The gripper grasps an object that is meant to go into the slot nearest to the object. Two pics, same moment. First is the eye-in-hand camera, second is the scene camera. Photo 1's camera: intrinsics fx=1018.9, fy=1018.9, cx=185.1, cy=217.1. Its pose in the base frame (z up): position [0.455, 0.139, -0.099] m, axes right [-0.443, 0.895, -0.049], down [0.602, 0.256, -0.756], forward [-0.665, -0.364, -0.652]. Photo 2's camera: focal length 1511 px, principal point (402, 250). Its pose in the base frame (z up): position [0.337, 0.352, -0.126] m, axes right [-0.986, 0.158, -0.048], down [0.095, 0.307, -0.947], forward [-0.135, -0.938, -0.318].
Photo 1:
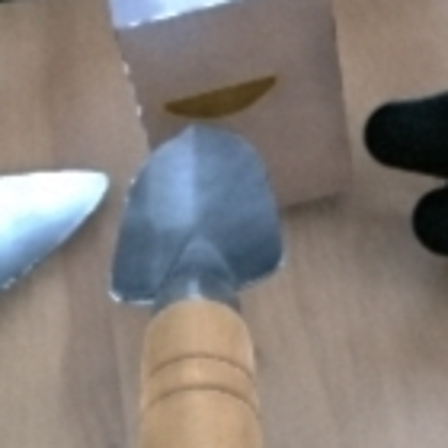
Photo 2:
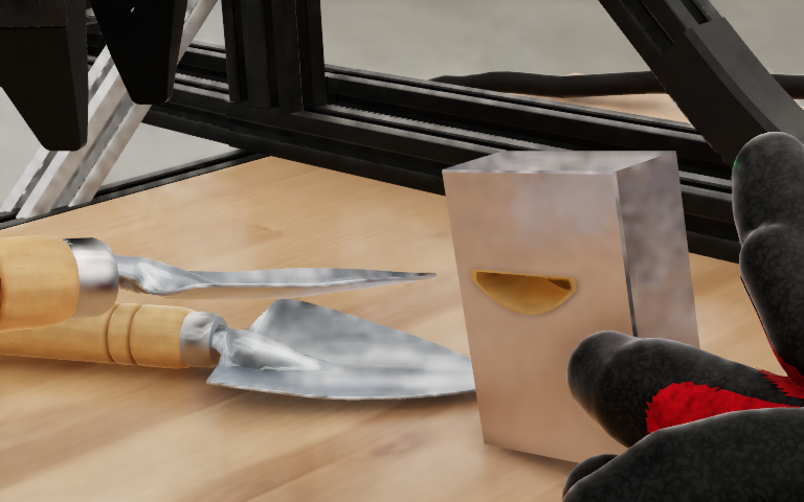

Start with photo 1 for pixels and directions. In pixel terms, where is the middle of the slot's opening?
(222, 102)
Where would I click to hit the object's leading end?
(195, 124)
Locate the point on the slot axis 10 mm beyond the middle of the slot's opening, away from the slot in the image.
(229, 126)
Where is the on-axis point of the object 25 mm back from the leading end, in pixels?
(196, 176)
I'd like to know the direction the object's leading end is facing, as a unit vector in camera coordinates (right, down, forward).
[0.00, -0.51, 0.86]
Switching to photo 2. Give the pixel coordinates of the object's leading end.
(435, 274)
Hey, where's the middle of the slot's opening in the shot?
(523, 293)
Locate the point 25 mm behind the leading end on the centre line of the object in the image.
(338, 282)
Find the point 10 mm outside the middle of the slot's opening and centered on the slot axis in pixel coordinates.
(492, 306)
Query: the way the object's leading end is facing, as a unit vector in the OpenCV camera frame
[0.80, -0.05, 0.59]
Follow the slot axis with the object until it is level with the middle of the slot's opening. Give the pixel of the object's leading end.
(492, 253)
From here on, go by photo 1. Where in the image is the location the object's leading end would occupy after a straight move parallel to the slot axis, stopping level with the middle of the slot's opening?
(184, 82)
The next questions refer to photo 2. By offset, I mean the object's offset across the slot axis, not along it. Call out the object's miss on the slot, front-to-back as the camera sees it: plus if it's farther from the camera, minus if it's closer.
+5 mm
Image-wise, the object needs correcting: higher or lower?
Lower
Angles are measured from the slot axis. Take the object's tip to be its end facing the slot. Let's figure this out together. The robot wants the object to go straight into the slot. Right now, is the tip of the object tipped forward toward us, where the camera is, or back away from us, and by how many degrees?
Forward toward us, 1.7 degrees.
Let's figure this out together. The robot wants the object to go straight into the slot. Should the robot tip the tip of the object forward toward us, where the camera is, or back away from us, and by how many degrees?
Back away from us, 1.7 degrees.
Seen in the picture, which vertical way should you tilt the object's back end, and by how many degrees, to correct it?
Down, 12.2°
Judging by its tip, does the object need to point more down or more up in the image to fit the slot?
up
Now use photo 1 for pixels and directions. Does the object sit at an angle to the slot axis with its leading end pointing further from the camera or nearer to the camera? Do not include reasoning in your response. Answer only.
further
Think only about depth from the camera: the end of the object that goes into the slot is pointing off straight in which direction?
Away from the camera
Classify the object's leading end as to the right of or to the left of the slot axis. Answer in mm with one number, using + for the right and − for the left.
-8
